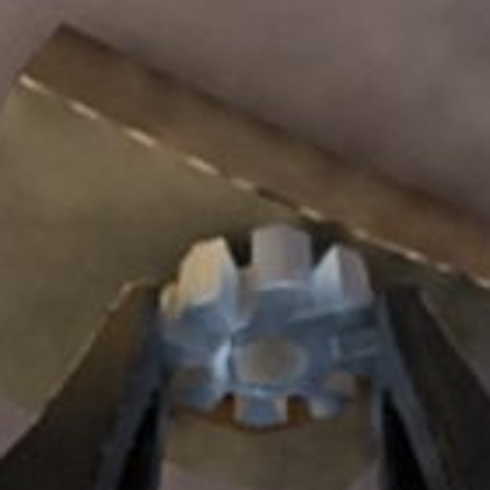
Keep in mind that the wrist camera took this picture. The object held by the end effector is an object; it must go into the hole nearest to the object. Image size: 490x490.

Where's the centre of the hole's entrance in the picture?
[262, 365]
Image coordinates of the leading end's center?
[269, 304]
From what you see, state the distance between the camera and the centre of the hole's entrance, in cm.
12.5 cm
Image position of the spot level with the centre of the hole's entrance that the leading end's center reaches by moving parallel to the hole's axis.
[269, 287]
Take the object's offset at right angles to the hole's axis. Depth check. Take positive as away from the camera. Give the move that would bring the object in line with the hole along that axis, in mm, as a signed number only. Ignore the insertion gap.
+17
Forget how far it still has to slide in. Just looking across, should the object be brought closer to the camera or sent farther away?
farther away
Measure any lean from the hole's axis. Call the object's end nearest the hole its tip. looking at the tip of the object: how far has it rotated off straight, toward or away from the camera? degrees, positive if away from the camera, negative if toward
-6.5°
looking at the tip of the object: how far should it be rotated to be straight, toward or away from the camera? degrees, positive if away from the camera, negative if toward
+6.5°
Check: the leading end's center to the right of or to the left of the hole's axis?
right
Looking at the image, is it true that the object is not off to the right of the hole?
No
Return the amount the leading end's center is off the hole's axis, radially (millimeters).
17
